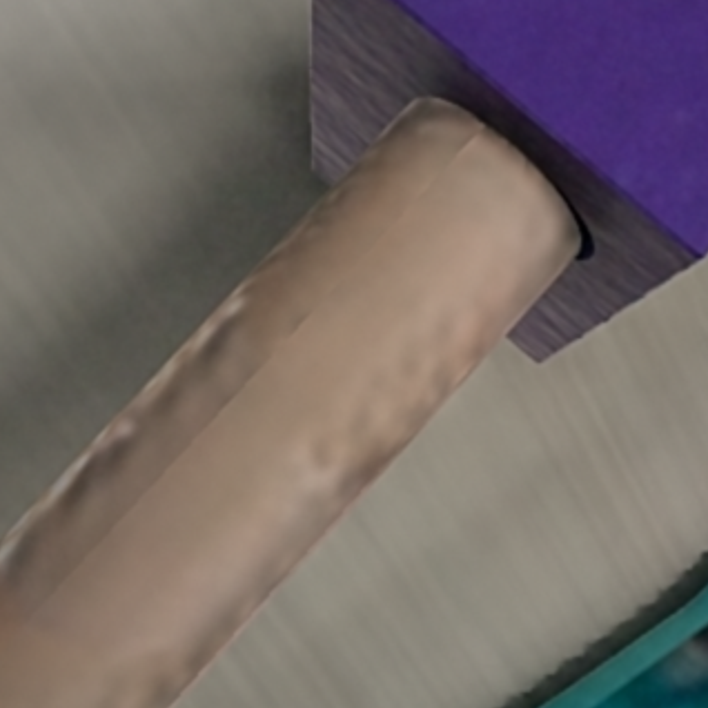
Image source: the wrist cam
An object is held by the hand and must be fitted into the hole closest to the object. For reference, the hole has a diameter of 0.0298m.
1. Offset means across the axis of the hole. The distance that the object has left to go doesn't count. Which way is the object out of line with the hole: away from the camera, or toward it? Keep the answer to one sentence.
It is out of line toward the camera.
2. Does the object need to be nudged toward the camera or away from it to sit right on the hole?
Away from it
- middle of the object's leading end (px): (498, 173)
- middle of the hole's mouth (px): (505, 184)
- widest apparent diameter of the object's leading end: 225 px
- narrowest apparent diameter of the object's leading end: 63 px
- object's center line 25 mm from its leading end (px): (366, 318)
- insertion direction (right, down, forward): [0.64, -0.75, 0.15]
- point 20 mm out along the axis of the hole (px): (408, 296)
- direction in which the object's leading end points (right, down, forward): [0.66, -0.73, 0.15]
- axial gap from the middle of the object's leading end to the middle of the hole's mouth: 2.0 mm
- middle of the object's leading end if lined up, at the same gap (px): (496, 195)
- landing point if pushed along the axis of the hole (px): (508, 162)
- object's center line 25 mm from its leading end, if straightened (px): (370, 322)
